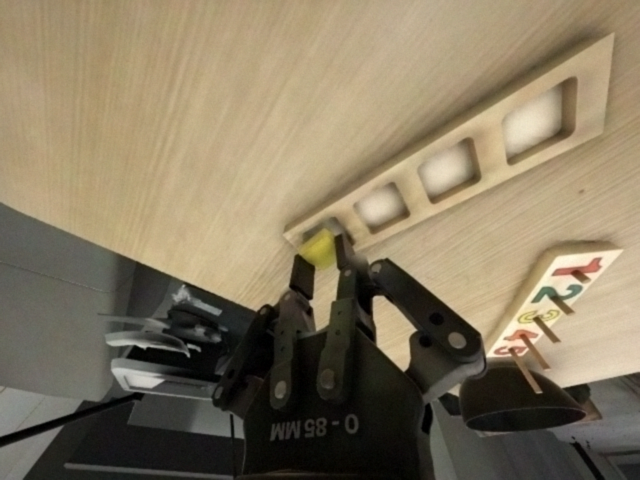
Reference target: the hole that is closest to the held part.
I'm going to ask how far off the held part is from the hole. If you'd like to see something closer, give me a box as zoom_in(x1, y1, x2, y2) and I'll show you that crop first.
zoom_in(260, 190, 370, 300)
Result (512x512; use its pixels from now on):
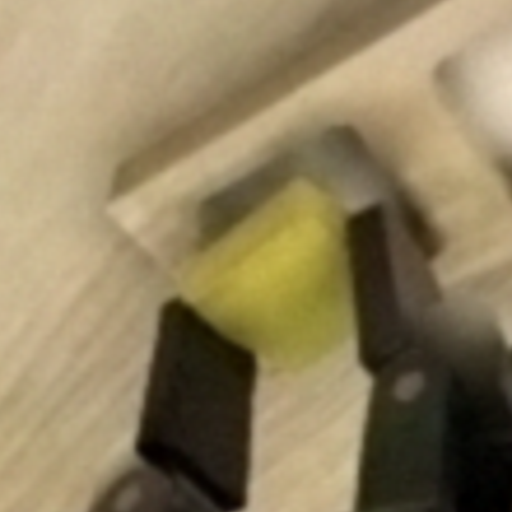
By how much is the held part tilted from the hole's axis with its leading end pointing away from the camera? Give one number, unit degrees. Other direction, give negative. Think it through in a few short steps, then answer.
If it were straight, the held part would be seen about 39° from end-on
It's seen about 47° from end-on
Its back end leans 47 - 39 = 8° away from the camera, so its leading end points towards the camera
Answer: -8
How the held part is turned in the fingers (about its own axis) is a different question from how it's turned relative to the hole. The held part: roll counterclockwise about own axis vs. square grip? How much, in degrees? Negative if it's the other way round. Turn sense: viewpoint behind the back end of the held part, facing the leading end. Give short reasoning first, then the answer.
Across its leading end, its midline runs from (237, 302) to (358, 213)
Square in the fingers, that would run from (224, 293) to (370, 225)
So it's rolled about 14° counterclockwise
Answer: 14
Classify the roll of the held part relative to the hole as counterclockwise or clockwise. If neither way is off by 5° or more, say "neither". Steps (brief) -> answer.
Across its leading end, its midline runs from (237, 302) to (358, 213)
Matched to the hole, that would run from (226, 295) to (367, 222)
So it's rolled about 11° counterclockwise
Answer: Counterclockwise
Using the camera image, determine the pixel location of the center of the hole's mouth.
(317, 232)
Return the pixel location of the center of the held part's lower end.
(295, 260)
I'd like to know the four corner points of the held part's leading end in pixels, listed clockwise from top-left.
(178, 268), (299, 172), (411, 251), (291, 334)
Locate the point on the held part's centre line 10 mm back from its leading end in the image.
(298, 301)
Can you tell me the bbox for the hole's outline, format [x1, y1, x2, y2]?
[184, 117, 447, 328]
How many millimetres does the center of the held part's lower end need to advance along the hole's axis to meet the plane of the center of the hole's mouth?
5.6 mm
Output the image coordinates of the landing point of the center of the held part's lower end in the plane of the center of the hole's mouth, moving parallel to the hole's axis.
(295, 241)
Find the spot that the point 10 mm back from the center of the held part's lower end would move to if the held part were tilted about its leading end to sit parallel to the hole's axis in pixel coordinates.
(294, 296)
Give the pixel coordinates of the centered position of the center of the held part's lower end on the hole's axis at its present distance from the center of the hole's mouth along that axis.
(318, 250)
